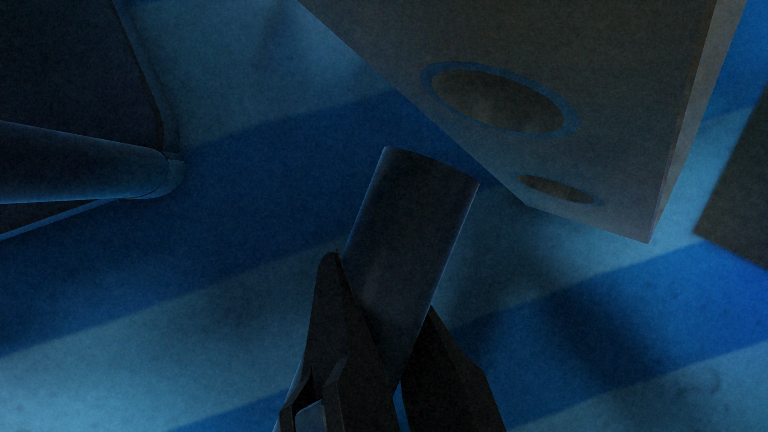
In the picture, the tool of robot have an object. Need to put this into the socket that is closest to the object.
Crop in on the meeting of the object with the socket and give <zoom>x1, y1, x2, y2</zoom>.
<zoom>290, 30, 630, 370</zoom>
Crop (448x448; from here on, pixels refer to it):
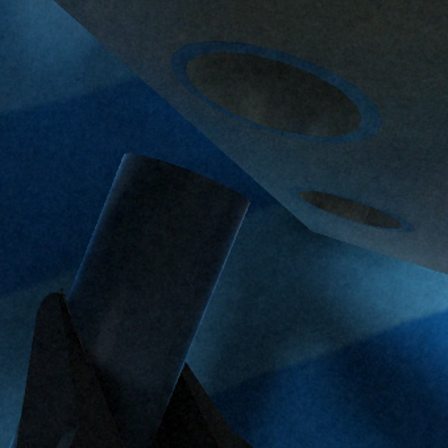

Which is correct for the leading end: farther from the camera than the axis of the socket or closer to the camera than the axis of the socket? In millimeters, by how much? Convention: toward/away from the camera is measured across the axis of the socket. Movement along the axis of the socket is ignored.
farther, 15.1 mm

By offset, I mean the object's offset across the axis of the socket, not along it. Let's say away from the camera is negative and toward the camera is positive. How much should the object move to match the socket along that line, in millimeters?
+15.1 mm

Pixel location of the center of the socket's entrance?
[268, 98]

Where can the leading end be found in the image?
[185, 179]

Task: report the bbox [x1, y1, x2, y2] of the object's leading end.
[124, 153, 248, 204]

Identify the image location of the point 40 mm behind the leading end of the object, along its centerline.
[113, 361]

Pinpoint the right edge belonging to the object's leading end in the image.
[249, 204]

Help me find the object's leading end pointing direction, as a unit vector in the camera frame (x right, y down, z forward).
[0.37, -0.93, -0.04]

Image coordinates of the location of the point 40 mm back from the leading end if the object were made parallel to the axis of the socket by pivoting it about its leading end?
[110, 360]

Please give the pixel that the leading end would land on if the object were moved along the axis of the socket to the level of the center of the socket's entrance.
[215, 108]
